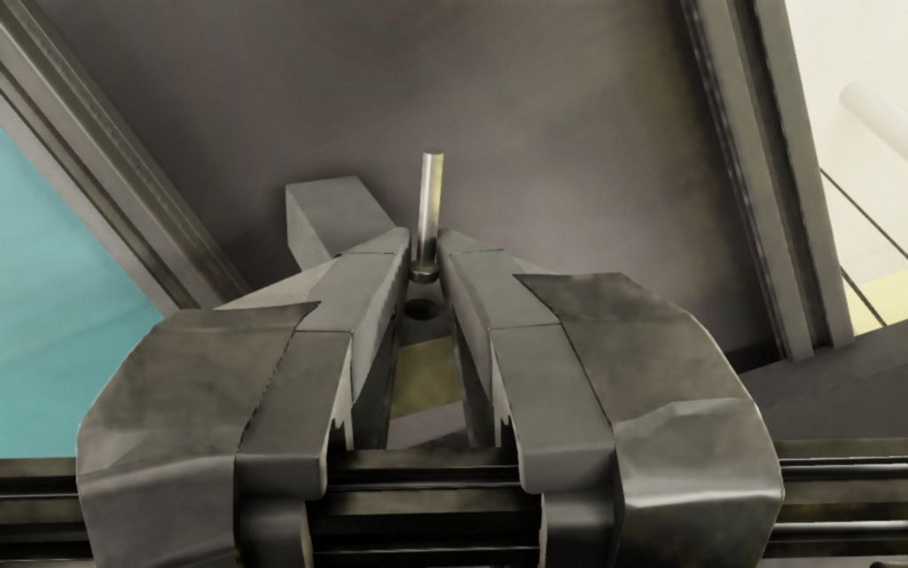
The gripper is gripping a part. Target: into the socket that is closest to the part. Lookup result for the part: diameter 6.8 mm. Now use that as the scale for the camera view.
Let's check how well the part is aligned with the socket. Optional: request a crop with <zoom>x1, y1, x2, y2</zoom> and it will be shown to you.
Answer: <zoom>290, 80, 550, 340</zoom>
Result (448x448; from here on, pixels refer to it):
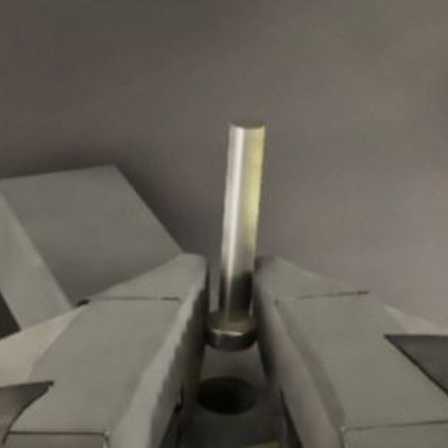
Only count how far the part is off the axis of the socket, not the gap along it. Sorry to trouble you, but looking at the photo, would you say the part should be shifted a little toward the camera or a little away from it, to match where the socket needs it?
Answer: away
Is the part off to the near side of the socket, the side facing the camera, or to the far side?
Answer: near
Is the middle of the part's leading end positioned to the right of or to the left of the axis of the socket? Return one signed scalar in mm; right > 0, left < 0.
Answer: -0.1
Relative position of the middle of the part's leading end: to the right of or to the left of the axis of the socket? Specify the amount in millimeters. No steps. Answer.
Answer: Left, 0.1 mm
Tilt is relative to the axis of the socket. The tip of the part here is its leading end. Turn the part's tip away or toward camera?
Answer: away
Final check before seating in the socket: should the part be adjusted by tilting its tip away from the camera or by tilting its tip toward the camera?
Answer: It should be adjusted by tilting its tip 5° away from the camera.
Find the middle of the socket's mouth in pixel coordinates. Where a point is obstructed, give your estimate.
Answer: (226, 395)
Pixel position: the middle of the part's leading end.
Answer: (229, 340)
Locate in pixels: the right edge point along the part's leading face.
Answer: (256, 342)
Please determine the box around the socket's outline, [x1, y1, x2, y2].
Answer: [194, 376, 258, 414]
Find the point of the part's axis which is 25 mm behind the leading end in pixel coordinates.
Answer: (242, 153)
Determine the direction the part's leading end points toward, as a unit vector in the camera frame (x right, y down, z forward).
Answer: [-0.08, 0.87, 0.48]
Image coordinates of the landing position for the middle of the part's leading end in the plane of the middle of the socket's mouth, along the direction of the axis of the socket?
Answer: (224, 407)
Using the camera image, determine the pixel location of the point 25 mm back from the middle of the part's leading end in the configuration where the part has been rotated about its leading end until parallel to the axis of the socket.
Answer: (242, 161)
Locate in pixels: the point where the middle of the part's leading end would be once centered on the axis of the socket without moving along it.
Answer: (231, 329)
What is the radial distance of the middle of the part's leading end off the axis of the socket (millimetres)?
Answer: 2.7 mm
